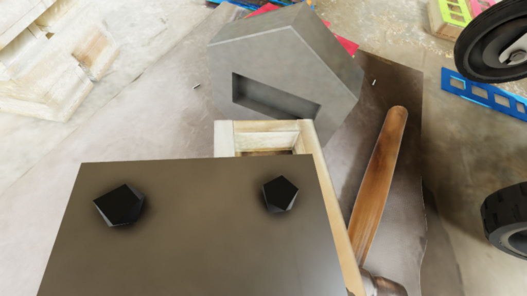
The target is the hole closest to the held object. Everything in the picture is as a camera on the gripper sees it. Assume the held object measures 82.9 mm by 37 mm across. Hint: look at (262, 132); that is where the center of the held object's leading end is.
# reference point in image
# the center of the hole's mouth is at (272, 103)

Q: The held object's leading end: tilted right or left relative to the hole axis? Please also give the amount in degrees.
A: left, 27 degrees
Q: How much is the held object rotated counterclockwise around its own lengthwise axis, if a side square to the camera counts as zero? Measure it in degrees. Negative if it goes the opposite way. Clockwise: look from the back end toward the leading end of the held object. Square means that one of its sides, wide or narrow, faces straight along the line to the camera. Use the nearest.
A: -12
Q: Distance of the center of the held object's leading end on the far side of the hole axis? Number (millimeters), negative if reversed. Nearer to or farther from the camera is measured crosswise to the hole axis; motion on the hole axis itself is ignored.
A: -1.5
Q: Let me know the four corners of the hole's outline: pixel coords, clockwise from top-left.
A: (231, 71), (322, 105), (308, 131), (232, 102)
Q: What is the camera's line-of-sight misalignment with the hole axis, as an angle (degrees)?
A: 49 degrees
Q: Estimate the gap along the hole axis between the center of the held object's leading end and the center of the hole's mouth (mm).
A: 36.4 mm
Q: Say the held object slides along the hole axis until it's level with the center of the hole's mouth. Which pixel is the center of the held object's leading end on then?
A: (276, 104)
